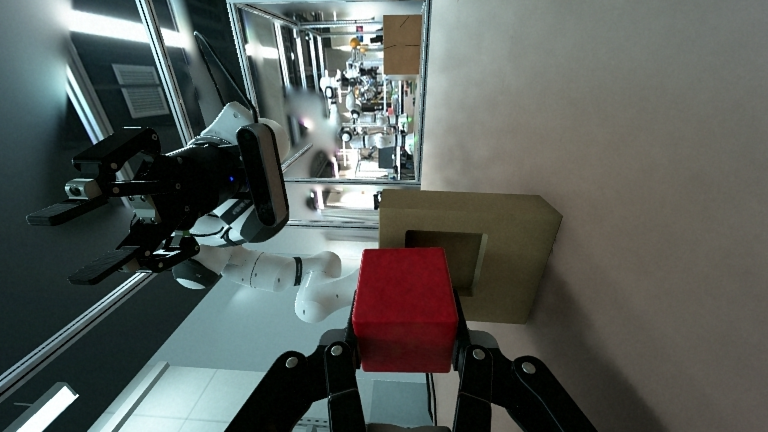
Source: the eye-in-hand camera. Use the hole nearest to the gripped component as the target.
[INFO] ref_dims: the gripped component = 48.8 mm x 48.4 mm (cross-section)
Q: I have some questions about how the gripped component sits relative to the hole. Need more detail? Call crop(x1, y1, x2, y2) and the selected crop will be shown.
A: crop(300, 160, 550, 410)
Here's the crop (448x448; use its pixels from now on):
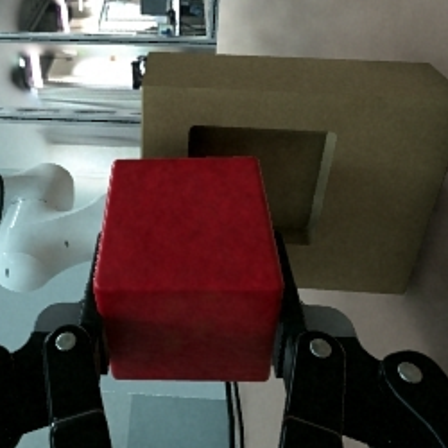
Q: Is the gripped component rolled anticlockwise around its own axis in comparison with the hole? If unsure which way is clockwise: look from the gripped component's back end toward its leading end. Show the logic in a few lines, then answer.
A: Across its leading end, its midline runs from (119,206) to (253,205)
Matched to the hole, that would run from (119,203) to (253,208)
So it's rolled about 4° anticlockwise
Answer: Yes
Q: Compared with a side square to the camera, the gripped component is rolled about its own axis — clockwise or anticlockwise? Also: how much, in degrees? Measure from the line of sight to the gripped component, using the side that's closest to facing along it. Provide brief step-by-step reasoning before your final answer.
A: Across its leading end, its midline runs from (119,206) to (253,205)
Square to the camera, that would run from (119,206) to (253,205)
So it's rolled about 0°
Answer: 0°
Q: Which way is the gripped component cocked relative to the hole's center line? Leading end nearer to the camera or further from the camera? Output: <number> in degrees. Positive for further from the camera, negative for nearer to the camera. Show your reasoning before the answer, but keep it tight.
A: If it were straight, the gripped component would be seen about 39° from end-on
It's seen about 47° from end-on
Its back end leans 47 - 39 = 8° further from the camera, so its leading end points nearer to the camera
Answer: -8
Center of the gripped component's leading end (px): (186,206)
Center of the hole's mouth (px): (254,188)
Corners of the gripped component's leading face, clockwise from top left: (112,156), (258,154), (250,249), (125,249)
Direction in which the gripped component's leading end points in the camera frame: [0.04, -0.58, 0.82]
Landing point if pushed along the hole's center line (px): (186,189)
